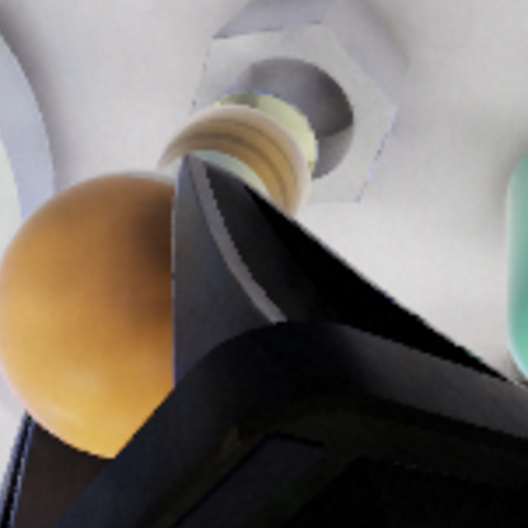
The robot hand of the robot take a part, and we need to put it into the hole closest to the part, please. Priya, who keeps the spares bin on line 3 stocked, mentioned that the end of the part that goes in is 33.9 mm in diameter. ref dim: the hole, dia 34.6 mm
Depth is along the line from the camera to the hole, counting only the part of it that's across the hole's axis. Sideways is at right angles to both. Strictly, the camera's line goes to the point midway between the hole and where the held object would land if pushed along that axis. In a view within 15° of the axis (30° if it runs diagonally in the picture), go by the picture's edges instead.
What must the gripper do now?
Tilt the part's tail end 7° away from the camera, pivoting on its leading end. Move the part 3.2 mm right and 4.6 mm towards the camera. Then push it straight in.
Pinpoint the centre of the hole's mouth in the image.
(286, 121)
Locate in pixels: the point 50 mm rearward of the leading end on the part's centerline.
(195, 230)
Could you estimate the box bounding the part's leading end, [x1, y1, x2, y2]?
[197, 89, 316, 206]
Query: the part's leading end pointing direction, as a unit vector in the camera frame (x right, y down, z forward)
[0.29, -0.45, 0.85]
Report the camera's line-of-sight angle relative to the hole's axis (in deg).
27°
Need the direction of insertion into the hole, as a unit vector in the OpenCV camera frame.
[0.31, -0.55, 0.77]
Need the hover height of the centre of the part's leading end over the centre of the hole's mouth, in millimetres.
12.3 mm
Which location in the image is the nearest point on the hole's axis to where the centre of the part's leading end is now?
(275, 141)
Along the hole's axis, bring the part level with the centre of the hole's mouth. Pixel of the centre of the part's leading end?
(268, 129)
